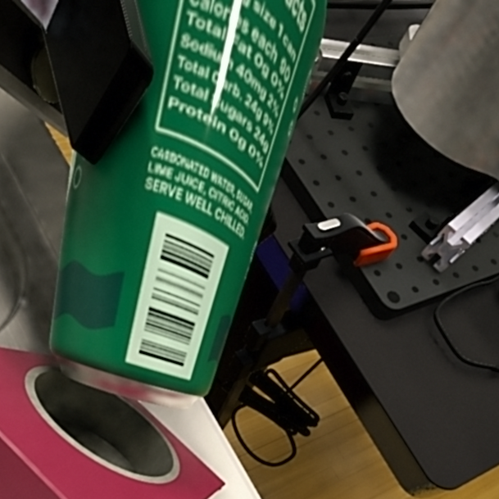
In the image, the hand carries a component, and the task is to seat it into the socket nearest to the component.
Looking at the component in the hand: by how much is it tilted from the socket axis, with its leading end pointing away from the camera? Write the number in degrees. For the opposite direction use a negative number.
-11
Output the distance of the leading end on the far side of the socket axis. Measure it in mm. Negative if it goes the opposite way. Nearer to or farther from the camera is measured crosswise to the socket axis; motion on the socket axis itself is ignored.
0
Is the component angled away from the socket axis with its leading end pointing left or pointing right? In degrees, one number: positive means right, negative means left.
+20
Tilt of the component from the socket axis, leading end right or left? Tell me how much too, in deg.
right, 20°
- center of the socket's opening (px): [110, 421]
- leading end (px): [127, 390]
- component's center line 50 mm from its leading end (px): [164, 223]
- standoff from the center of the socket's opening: 14 mm
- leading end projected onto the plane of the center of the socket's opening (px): [108, 420]
